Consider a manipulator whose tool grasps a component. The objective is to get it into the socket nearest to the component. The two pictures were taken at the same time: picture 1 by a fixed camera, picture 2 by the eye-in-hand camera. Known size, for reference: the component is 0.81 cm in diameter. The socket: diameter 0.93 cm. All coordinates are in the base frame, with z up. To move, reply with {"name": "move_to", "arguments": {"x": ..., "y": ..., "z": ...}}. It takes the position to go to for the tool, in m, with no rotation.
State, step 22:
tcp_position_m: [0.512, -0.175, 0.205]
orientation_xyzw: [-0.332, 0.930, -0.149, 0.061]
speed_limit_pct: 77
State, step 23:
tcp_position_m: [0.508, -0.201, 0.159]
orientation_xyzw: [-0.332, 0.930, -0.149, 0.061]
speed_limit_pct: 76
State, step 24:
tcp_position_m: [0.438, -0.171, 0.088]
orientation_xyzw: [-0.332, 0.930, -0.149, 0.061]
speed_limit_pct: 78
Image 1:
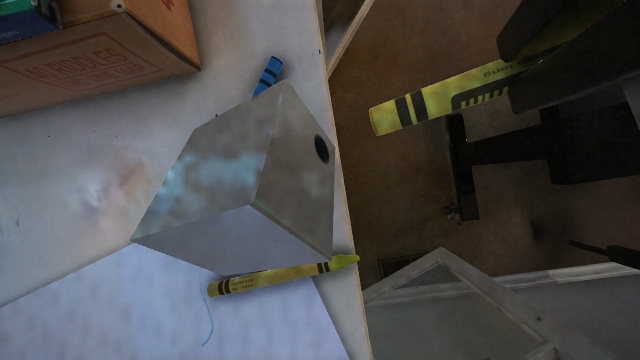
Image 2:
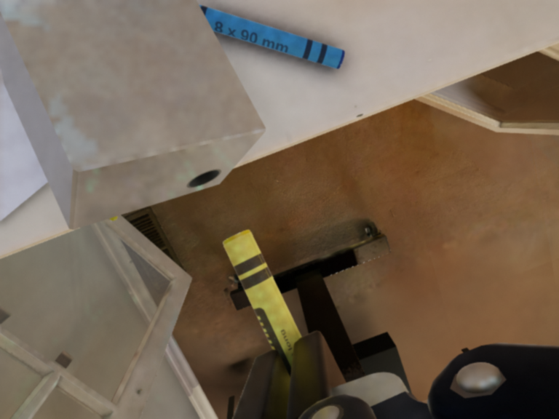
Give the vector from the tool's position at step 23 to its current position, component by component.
[-0.070, 0.030, -0.071]
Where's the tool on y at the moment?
-0.171
